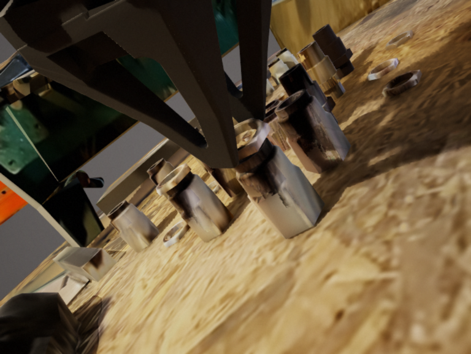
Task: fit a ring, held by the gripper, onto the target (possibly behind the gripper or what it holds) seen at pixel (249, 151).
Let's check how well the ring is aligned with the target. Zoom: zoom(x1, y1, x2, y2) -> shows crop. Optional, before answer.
zoom(190, 80, 290, 180)
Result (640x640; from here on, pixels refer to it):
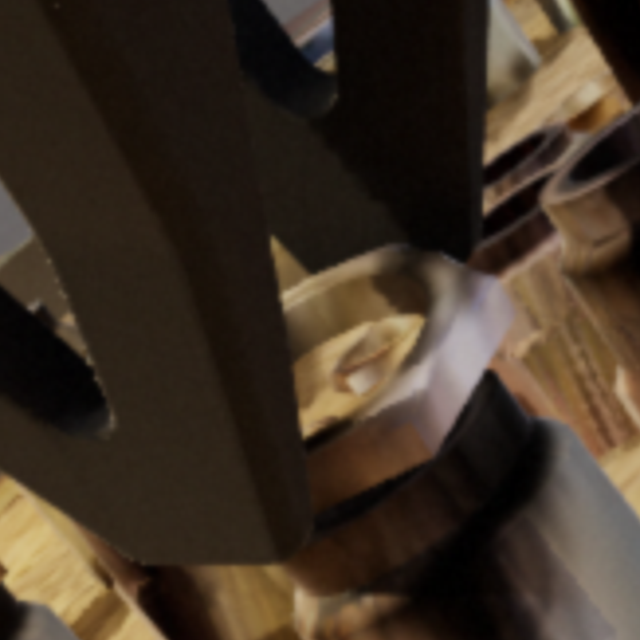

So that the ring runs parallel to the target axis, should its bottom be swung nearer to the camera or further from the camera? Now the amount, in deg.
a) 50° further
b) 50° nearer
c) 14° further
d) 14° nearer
d

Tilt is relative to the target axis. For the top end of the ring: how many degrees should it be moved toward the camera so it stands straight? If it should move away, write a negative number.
-14°

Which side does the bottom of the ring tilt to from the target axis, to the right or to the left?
Left

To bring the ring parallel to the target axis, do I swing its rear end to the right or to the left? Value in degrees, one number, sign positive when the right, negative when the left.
-3
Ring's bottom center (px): (336, 403)
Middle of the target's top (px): (378, 459)
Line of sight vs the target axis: 75°
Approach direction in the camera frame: [0.59, 0.75, 0.29]
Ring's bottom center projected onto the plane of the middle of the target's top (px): (379, 460)
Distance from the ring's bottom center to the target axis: 0.4 mm
